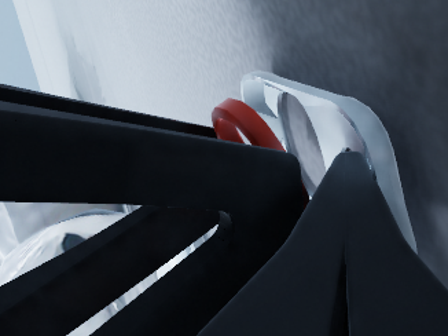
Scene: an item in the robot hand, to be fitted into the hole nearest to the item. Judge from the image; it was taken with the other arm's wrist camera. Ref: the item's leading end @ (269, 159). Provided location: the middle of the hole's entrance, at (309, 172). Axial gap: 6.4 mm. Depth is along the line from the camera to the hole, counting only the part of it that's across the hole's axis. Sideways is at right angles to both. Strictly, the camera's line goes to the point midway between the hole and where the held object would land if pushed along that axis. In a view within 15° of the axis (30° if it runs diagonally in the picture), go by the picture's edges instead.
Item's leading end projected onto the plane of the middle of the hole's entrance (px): (298, 145)
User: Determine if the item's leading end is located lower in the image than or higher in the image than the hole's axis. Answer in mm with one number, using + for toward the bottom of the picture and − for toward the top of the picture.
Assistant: -5.5
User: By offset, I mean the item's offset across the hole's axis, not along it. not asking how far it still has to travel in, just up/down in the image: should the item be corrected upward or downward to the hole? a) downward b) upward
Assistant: a
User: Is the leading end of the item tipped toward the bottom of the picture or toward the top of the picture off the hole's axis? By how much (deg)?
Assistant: 13 degrees up
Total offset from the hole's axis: 5.5 mm
